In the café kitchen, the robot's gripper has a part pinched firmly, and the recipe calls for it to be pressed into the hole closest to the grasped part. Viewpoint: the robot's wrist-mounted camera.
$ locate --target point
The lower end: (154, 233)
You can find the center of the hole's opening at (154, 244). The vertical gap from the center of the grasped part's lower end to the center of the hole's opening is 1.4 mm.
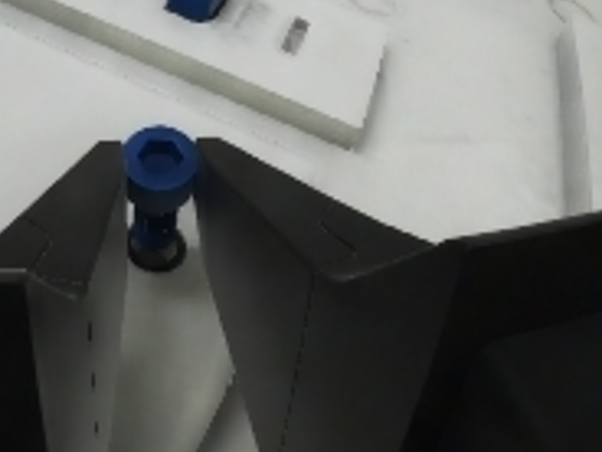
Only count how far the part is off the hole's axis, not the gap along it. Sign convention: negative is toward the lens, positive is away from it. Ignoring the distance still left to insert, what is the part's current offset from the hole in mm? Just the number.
1.4
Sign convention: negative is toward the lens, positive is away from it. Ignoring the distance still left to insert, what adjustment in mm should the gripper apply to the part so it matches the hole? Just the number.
-1.4
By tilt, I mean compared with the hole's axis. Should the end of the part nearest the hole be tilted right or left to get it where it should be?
left
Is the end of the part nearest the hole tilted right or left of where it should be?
right
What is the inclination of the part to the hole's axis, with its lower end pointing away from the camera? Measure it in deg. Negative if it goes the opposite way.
8.5
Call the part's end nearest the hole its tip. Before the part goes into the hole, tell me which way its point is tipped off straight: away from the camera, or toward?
Away
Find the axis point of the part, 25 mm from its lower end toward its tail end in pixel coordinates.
(159, 166)
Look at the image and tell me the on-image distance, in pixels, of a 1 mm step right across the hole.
5.2
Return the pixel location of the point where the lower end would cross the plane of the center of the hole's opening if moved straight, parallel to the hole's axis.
(152, 237)
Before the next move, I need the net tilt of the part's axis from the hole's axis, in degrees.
9.8 deg
